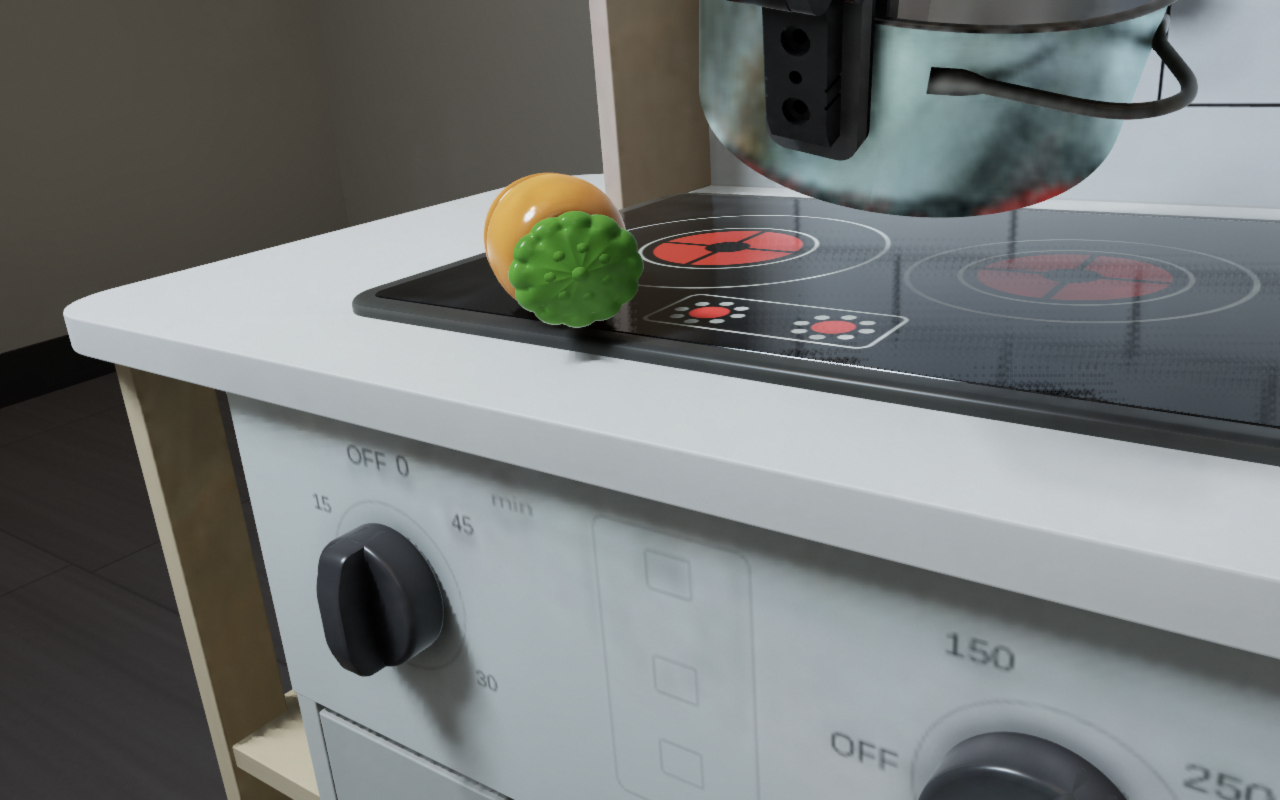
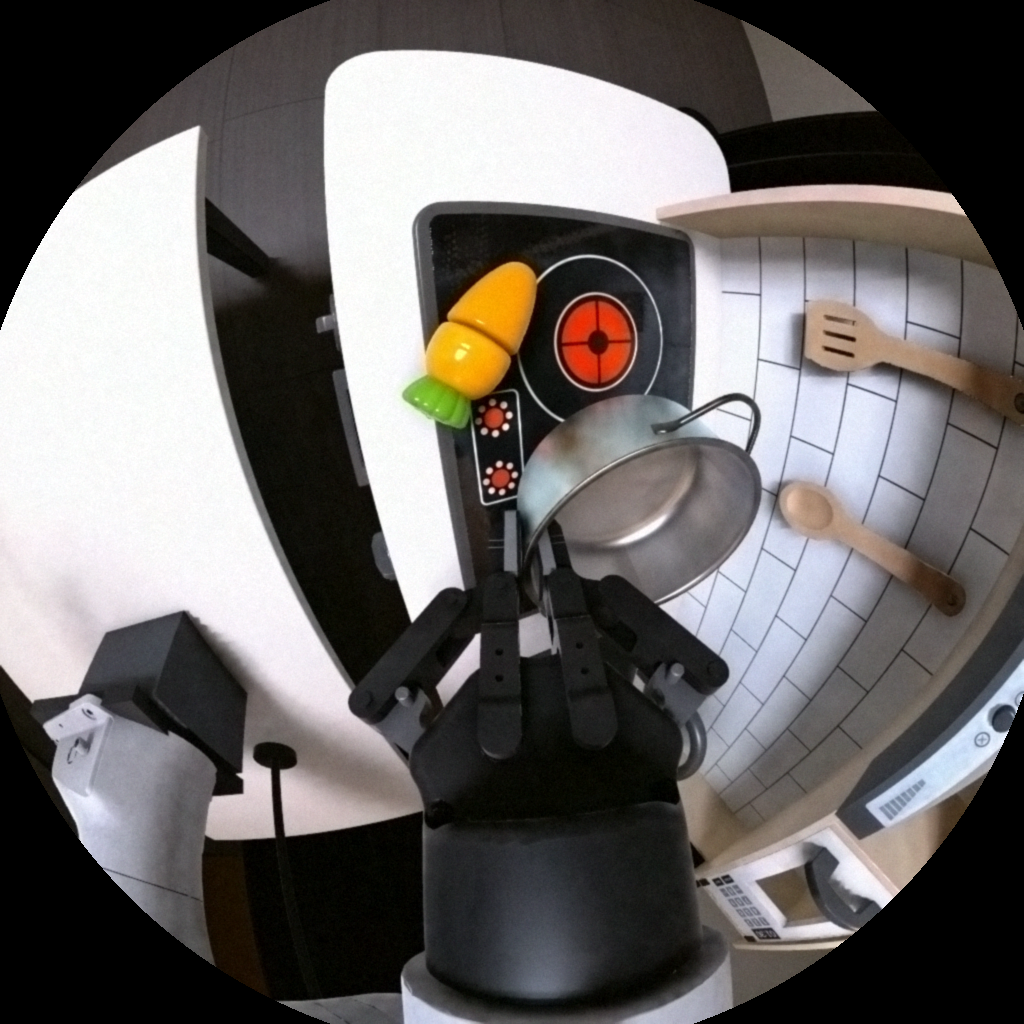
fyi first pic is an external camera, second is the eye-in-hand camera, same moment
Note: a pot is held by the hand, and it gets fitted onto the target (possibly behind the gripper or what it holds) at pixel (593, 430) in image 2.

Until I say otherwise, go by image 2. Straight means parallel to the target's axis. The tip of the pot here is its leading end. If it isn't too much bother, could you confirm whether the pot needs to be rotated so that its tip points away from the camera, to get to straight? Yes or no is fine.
No
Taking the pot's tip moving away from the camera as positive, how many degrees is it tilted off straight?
3.4°
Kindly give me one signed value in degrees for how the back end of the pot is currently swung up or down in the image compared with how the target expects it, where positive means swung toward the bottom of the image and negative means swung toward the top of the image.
+20.4°
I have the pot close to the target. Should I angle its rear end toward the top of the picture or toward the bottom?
Top
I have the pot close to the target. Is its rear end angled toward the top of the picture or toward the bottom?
Bottom
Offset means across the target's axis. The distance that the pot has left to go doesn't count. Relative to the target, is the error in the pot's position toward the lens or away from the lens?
Toward the lens
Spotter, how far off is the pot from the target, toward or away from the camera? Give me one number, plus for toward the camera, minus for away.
+6.1 mm
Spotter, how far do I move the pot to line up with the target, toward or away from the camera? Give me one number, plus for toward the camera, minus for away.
-6.1 mm
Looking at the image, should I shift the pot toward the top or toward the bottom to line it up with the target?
Shift it toward the top of the image.
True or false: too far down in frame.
True
